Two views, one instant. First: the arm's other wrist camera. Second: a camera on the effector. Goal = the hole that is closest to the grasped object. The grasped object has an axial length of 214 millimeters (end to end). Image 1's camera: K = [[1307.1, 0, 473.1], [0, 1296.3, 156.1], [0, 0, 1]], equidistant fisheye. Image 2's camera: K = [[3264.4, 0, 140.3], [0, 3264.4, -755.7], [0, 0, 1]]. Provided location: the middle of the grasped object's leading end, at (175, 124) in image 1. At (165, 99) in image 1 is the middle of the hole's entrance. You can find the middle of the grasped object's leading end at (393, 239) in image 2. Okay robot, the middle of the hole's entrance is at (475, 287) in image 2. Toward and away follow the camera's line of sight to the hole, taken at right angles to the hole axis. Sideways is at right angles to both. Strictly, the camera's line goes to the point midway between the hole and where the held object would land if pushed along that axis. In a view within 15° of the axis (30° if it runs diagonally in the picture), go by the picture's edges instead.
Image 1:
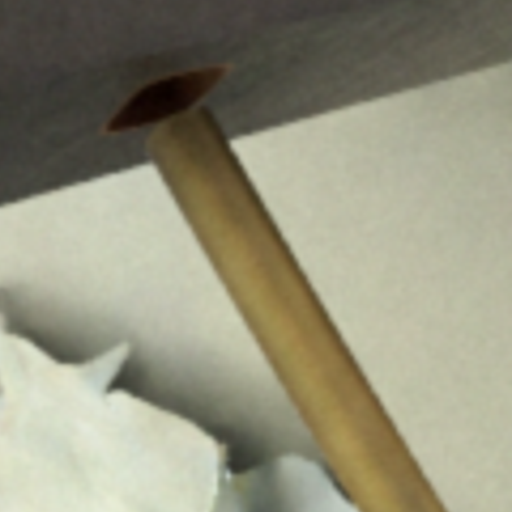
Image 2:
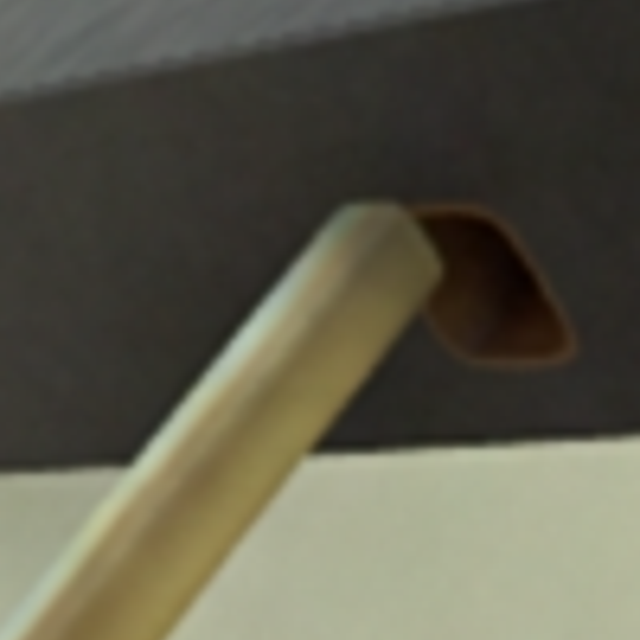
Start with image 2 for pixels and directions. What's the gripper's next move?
Tilt the grasped object's rear end 3 degrees closer to the camera, pivoting on its leading end. Move the grasped object 3.8 mm right. Then push it straight in.
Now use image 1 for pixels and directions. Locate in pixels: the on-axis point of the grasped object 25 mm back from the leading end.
(364, 448)
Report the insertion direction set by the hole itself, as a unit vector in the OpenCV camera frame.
[-0.46, -0.87, 0.15]
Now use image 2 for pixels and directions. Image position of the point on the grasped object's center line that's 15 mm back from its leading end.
(187, 503)
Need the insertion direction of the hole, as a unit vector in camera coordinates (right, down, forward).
[0.59, -0.44, 0.68]
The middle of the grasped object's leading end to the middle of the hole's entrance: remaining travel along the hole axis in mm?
0.7 mm
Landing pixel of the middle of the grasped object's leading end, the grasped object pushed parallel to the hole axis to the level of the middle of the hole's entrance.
(402, 228)
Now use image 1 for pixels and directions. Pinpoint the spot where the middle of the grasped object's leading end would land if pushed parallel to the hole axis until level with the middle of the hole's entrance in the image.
(170, 115)
